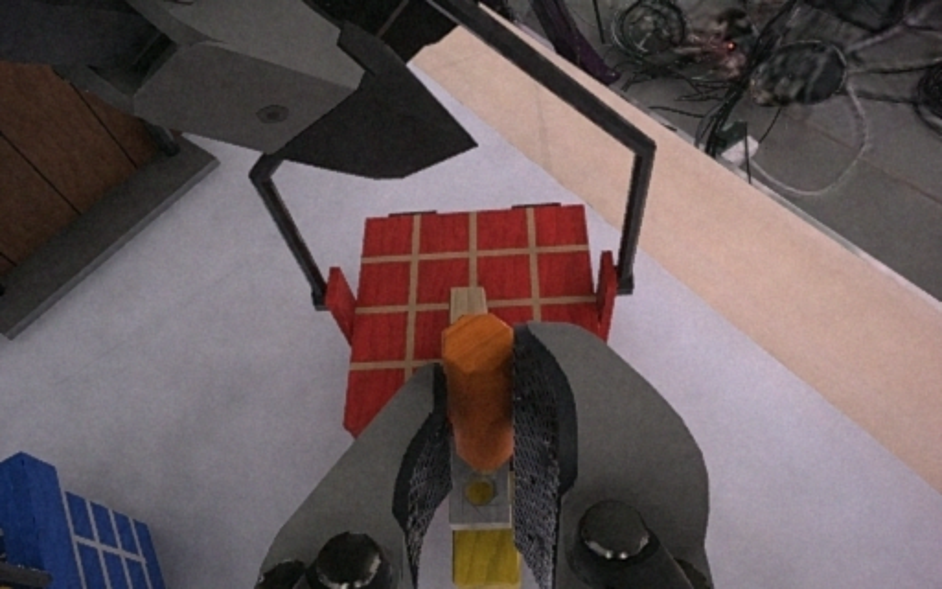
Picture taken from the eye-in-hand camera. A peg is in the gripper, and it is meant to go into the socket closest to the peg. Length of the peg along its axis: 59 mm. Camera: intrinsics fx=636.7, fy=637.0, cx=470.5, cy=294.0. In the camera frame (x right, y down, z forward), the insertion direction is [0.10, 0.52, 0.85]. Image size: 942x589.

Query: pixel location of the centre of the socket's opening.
(479, 489)

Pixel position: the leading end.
(487, 468)

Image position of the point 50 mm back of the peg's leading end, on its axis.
(479, 366)

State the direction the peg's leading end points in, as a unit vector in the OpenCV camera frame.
[0.05, 0.61, 0.79]

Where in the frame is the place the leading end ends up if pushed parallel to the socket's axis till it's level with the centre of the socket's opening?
(490, 481)

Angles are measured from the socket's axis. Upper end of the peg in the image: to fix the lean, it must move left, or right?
left

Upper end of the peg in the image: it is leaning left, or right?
right

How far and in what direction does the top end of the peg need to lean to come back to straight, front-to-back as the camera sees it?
5° toward the camera

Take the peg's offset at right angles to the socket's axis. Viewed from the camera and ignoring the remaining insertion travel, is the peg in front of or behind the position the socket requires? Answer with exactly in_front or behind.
behind

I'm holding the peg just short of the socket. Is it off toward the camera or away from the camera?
It's off away from the camera.
